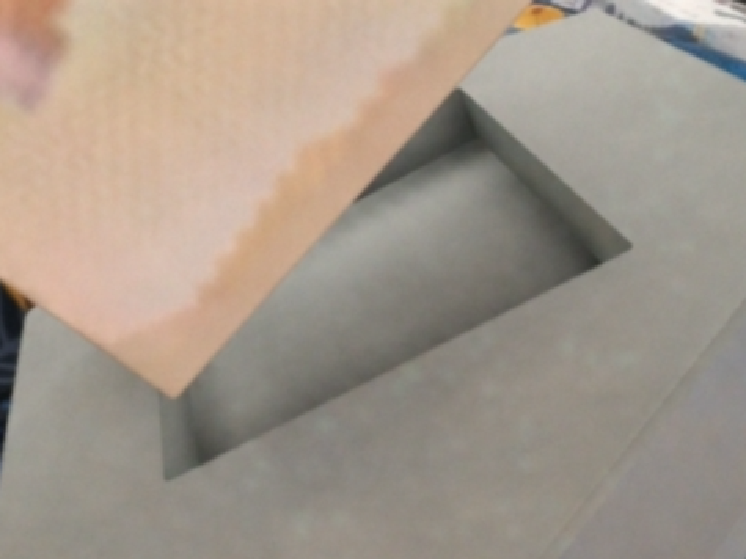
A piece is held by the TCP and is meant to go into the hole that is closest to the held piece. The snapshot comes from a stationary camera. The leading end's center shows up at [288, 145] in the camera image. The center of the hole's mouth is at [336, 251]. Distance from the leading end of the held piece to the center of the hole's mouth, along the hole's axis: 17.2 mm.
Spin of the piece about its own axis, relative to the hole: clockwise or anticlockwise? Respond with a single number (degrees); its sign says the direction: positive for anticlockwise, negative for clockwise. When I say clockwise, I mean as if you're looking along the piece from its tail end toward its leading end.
+11
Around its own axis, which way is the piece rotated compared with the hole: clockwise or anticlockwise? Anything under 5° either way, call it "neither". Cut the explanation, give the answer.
anticlockwise
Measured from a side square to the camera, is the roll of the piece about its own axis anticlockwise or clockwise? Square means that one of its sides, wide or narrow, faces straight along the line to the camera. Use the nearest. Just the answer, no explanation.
anticlockwise
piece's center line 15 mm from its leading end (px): [205, 64]
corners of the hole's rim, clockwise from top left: [148, 253], [459, 86], [635, 247], [164, 483]
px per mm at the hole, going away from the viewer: 3.4
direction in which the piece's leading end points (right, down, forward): [0.68, 0.55, 0.49]
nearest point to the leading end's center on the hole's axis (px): [284, 151]
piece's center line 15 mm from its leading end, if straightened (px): [234, 42]
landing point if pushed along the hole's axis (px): [339, 245]
